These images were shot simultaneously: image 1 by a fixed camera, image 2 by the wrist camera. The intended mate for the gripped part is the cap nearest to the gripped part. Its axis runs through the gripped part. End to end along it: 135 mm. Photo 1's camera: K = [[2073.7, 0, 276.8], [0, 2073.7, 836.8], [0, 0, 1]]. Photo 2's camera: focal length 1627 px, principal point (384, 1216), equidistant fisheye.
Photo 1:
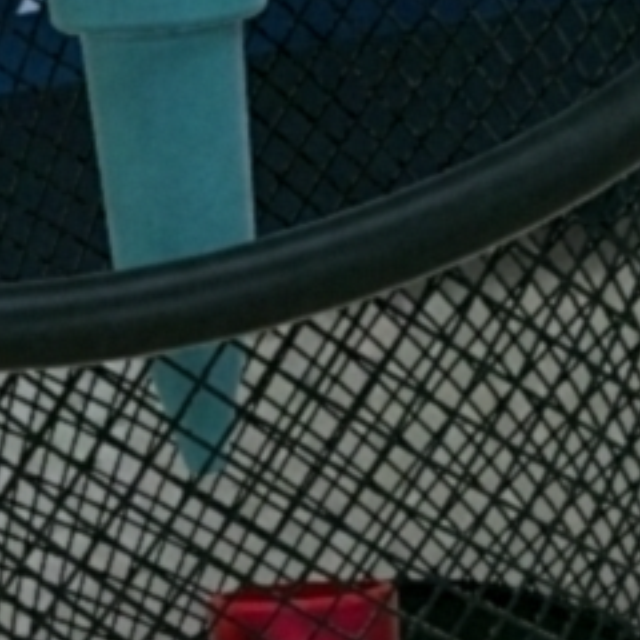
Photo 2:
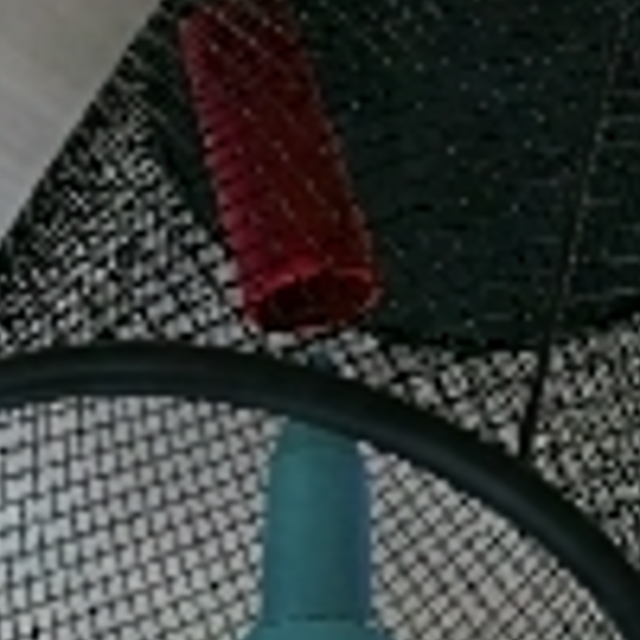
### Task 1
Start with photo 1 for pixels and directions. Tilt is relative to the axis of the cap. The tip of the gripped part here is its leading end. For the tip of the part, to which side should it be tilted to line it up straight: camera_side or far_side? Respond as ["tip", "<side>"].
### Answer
["tip", "camera_side"]
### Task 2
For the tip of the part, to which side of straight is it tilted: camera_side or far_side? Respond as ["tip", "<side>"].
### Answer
["tip", "far_side"]
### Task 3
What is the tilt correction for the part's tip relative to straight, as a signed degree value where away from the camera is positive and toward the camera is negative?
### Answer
-15.4°
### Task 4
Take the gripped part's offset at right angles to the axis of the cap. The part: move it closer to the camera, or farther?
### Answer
Farther
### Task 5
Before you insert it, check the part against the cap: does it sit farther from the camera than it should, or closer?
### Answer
Closer
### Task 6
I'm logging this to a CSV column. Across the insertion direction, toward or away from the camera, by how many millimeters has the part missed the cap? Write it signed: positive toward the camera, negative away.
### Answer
5.6
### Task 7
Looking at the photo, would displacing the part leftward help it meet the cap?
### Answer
No
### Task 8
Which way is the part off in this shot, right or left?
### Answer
It's off to the left.
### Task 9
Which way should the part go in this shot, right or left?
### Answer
It should go right.
